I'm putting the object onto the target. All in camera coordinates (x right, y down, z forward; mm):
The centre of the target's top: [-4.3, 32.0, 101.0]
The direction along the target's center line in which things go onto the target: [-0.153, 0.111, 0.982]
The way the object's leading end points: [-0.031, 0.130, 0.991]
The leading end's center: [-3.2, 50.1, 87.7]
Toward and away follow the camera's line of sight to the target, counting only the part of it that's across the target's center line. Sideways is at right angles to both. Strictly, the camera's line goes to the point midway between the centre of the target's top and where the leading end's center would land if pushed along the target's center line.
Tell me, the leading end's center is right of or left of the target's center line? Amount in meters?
Left, 0.0075 m

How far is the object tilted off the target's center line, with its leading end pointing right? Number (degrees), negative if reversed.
6.2

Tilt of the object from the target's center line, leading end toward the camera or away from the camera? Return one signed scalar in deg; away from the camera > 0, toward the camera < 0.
3.4

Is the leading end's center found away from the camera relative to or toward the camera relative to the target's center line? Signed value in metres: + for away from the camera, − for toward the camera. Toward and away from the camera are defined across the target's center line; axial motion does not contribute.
0.0180
